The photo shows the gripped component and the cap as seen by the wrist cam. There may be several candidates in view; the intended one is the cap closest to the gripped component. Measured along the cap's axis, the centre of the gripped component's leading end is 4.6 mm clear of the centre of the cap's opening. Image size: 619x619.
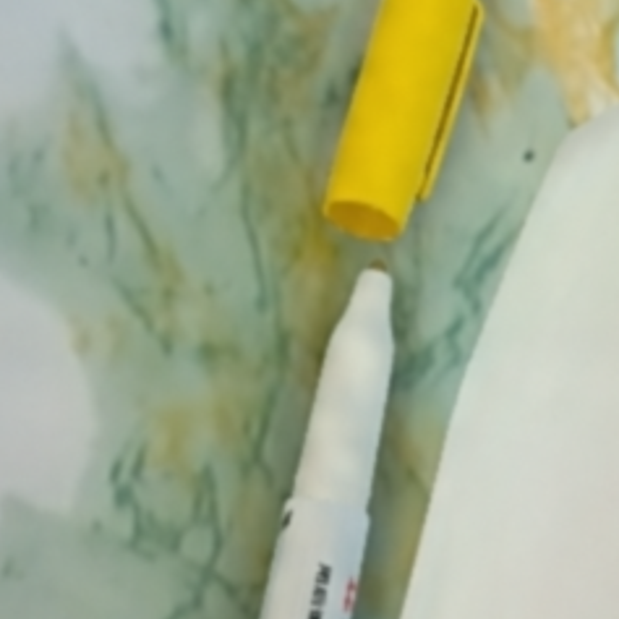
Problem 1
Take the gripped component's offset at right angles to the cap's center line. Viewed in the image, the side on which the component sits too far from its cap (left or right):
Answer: Right
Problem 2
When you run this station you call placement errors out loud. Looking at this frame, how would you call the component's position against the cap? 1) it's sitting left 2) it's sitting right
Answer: 2
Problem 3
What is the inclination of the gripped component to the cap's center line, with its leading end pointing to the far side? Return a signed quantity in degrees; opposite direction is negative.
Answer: 1
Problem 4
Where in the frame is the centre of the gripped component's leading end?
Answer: (379,259)
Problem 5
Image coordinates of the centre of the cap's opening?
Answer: (362,220)
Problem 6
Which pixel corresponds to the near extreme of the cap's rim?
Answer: (366,205)
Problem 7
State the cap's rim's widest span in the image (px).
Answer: 73
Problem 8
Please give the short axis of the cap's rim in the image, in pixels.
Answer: 31
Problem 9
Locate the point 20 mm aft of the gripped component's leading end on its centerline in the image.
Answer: (348,408)
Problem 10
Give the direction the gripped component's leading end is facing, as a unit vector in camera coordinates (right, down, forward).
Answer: [0.19, -0.93, 0.32]
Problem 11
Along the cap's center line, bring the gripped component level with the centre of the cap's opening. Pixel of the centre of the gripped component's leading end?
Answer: (388,227)
